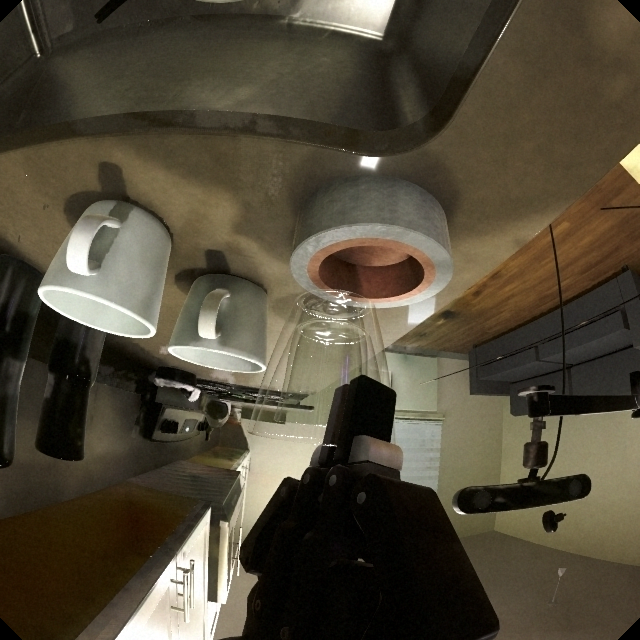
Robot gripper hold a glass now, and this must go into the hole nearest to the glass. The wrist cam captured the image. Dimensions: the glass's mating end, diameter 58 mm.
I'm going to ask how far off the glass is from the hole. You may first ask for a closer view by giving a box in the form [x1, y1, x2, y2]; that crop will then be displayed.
[220, 110, 510, 400]
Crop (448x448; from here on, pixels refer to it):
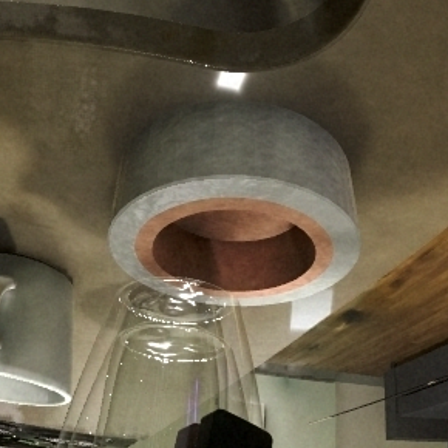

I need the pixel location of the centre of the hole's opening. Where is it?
(233, 256)

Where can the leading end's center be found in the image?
(176, 301)

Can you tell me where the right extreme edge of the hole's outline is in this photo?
(313, 262)

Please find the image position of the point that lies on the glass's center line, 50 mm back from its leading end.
(165, 437)

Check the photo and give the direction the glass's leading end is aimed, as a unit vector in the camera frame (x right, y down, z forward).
[0.09, -0.93, 0.35]

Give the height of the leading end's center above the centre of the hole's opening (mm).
15.0 mm

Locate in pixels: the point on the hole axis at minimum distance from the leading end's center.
(232, 294)

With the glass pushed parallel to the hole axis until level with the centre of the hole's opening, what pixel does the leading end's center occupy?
(179, 266)

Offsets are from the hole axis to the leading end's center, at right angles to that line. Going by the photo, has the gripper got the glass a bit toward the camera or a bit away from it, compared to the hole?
A bit away from the camera, 9.9 mm.

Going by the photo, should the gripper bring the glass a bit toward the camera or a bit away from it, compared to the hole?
A bit toward the camera, 9.9 mm.

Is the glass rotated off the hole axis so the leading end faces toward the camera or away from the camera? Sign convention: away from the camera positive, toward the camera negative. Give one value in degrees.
0

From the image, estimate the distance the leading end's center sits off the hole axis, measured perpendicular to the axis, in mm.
22.3 mm
